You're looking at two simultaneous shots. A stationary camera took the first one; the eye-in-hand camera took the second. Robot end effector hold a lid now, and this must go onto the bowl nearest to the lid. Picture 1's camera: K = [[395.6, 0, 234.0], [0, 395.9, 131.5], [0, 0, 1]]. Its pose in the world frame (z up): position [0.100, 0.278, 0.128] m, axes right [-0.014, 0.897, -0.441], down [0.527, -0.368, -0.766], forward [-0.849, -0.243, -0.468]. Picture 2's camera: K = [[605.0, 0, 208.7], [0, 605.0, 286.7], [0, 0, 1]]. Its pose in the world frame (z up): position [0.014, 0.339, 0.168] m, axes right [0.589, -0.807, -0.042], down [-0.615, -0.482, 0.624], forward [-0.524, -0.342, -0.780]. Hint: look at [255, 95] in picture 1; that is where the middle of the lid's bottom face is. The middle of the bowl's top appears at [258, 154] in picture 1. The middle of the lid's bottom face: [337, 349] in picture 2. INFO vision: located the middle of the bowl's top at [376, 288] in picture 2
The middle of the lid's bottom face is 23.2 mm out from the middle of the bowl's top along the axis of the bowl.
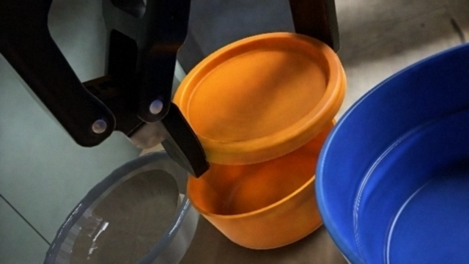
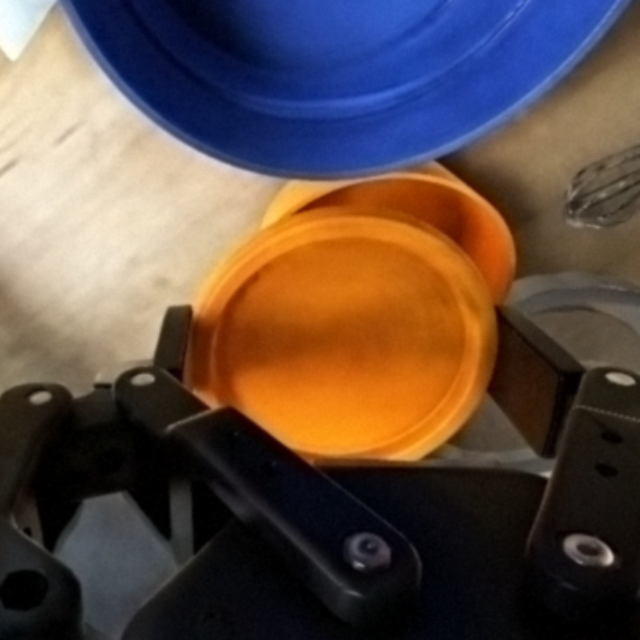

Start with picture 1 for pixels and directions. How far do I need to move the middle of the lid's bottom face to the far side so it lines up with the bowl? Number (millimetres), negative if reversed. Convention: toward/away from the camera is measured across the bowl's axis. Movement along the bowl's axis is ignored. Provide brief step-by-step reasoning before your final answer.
Picture 1: leading end at [255, 95], bowl at [258, 154]
Picture 2: leading end at [337, 349], bowl at [376, 288]
Let g be the gap along the axis, d the offset away from picture 1's camera, and s the offset to the right in picture 1
s ≈ 11.4 mm
In picture 1 it looks 23.5 mm out along the axis: 0.84 g + 0.54 d - 0.02 s = 23.5
In picture 2 it looks -13.6 mm across the axis (right is positive): -0.71 d - 0.7 s = -13.6
Solving: g = 23.2 mm, d = 7.9 mm
Answer: -7.9

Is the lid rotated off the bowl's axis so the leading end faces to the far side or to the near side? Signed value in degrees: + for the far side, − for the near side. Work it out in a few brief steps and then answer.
If it were straight, the lid would be seen about 65° from end-on
It's seen about 51° from end-on
Its back end leans 65 - 51 = 14° to the near side, so its leading end points to the far side
Answer: 14

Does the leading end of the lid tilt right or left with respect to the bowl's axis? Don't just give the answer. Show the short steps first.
Leading end at [255, 95]
10 mm back along its center line: [249, 78]
If it were straight, that would be at [246, 76]
The difference has a component of 2.3 px right
At about 2.32 px/mm, that's 2.3 / 2.32 = 1.0 mm
Its back end leans asin(1.0 / 10) = 6° that way, so its leading end points left
Answer: Left
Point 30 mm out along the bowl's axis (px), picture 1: [229, 101]
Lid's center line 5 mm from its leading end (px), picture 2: [341, 359]
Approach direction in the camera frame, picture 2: [0.04, -0.62, 0.78]
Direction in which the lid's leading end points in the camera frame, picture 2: [0.03, -0.39, 0.92]
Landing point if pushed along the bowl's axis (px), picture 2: [328, 293]
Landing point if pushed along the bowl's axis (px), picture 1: [276, 134]

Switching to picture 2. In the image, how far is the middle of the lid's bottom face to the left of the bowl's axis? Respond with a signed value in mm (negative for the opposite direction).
13.7

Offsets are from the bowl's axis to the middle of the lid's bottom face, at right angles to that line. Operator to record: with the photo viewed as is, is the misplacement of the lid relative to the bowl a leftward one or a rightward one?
Leftward
